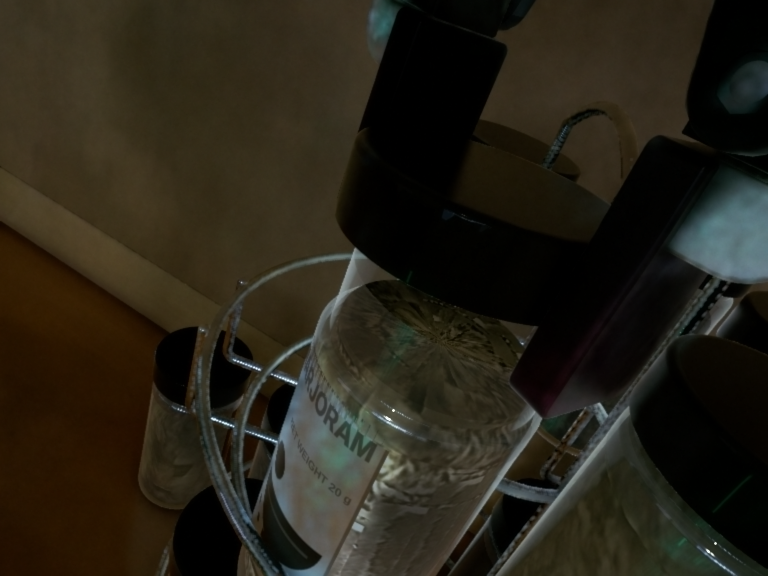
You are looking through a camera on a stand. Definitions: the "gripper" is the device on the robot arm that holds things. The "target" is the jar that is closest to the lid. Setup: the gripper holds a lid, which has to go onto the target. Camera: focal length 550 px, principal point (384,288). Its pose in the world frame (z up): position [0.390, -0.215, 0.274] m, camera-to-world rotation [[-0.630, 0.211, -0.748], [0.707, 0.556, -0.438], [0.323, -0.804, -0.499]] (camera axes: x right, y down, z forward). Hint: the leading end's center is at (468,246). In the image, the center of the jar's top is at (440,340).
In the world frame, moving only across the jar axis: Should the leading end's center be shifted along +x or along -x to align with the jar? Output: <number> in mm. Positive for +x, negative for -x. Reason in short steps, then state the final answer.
Move right ≈ 2.8 mm, along [-0.38, 0.92, 0.00]
Move farther from the camera ≈ -1.6 mm, along [-0.92, -0.38, 0.00]
x: 2.8 × -0.38 + -1.6 × -0.92 = 0.4 mm
Answer: +0.4
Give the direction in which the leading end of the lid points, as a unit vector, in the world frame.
[0.02, 0.06, -1.00]
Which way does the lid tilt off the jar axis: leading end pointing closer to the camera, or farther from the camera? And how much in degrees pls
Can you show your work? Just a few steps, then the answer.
Leading end at (468,246)
10 mm back along its center line: (491,190)
If it were straight, that would be at (493,192)
The difference has a component of 0.7 px farther from the camera
At about 1.89 px/mm, that's 0.7 / 1.89 = 0.4 mm
Its back end leans asin(0.4 / 10) = 2° that way, so its leading end points closer to the camera
Answer: Closer, 2 degrees
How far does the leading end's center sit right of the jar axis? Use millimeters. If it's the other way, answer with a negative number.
-2.8
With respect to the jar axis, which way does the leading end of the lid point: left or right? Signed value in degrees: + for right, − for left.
+3
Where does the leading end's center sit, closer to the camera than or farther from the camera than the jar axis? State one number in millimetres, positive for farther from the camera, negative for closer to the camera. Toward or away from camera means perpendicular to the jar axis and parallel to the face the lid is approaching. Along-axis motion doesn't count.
+1.6
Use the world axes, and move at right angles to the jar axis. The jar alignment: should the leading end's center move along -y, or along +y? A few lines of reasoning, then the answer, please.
Move right ≈ 2.8 mm, along [-0.38, 0.92, 0.00]
Move farther from the camera ≈ -1.6 mm, along [-0.92, -0.38, 0.00]
y: 2.8 × 0.92 + -1.6 × -0.38 = 3.2 mm
Answer: +y
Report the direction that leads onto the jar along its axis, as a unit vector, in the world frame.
[0.00, 0.00, -1.00]
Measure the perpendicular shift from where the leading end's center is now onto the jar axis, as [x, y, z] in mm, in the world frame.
[0.4, 3.2, 0.0]
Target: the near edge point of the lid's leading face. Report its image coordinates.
(438,301)
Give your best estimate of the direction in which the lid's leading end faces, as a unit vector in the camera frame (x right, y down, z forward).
[-0.29, 0.84, 0.46]
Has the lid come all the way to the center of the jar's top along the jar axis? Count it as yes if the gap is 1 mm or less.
No
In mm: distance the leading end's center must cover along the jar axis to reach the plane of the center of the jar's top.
17.7 mm
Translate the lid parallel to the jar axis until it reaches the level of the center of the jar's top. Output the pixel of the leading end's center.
(428,329)
